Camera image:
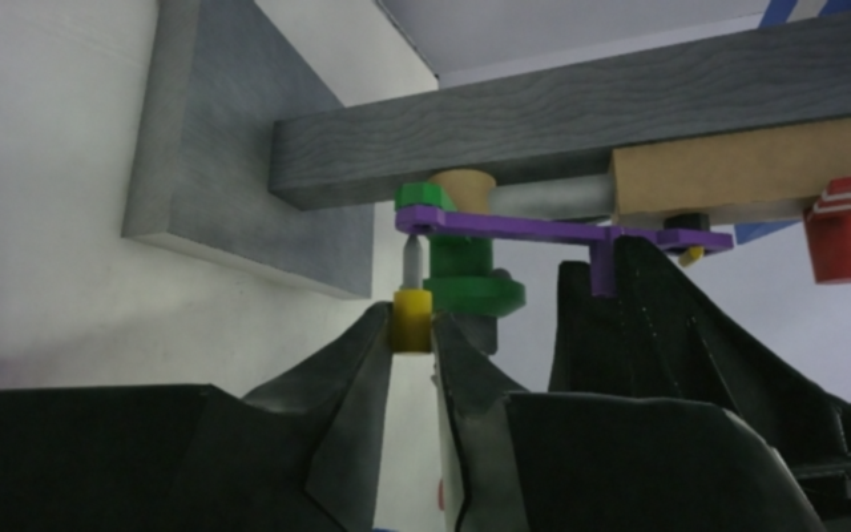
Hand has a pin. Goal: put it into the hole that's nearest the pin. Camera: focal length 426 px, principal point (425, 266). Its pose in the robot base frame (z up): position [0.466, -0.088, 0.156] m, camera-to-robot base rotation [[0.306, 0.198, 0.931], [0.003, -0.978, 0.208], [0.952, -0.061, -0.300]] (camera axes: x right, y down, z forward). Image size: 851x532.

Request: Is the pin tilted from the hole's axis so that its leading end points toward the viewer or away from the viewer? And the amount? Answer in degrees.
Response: 5° away
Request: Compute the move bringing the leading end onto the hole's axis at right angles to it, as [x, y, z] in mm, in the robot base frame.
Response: [0.4, 0.0, 2.8]
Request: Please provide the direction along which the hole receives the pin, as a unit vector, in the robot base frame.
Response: [0.00, 1.00, 0.01]
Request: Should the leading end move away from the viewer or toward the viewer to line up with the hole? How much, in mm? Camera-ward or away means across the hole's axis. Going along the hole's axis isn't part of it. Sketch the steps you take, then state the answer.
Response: Leading end at (413, 234), hole at (420, 228)
Gap along the axis ≈ 2.2 mm
Pushed straight in, it lands at (413, 228)
Its miss has a component of 0.4 px away from the viewer
Scale that way ≈ 0.79 px/mm
Offset = 0.4 / 0.79 = 0.5 mm
Answer: 0.5 mm toward
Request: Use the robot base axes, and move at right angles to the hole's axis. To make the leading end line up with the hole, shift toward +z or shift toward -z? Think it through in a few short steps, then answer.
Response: Move to the right ≈ 2.8 mm, along [0.33, -0.01, 0.94]
Move away from the viewer ≈ -0.5 mm, along [0.94, 0.00, -0.33]
z: 2.8 × 0.94 + -0.5 × -0.33 = 2.8 mm
Answer: +z
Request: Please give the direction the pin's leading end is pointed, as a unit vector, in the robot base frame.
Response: [0.08, 1.00, -0.03]
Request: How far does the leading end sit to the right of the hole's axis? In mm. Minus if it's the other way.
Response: -2.8
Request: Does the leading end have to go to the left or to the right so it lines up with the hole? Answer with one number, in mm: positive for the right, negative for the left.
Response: 2.8
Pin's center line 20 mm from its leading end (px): (412, 287)
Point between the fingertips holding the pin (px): (410, 300)
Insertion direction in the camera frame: [0.01, -0.98, 0.21]
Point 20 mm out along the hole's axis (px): (420, 282)
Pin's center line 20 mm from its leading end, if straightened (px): (412, 288)
